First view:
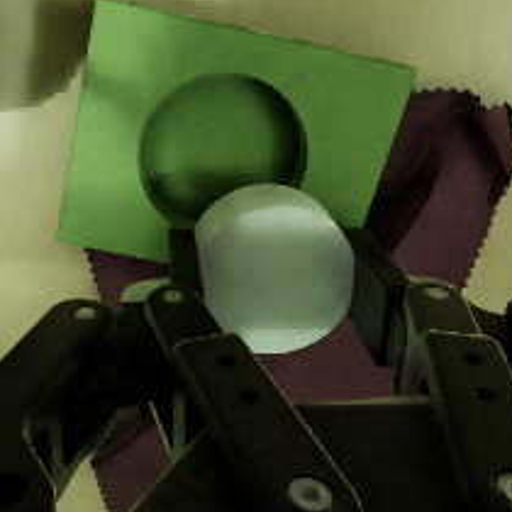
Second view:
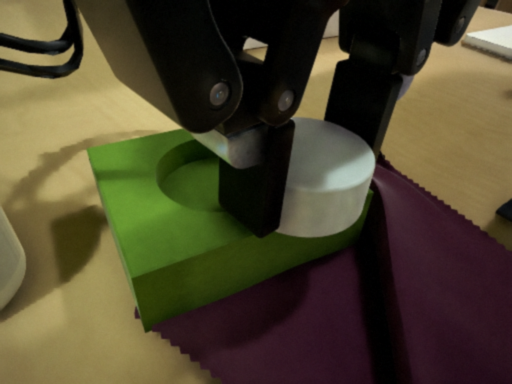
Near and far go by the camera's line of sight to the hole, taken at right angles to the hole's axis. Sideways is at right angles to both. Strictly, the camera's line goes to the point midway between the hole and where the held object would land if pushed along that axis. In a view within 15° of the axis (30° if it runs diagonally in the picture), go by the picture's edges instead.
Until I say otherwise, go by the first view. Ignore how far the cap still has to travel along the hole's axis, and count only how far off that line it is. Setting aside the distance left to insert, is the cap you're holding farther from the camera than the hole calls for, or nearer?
Farther
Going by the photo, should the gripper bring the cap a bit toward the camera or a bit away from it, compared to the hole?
A bit toward the camera, 31.7 mm.
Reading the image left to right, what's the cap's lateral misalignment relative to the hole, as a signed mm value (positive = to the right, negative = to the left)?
+1.9 mm
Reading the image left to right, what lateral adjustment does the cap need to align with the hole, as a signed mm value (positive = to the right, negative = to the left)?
-1.9 mm
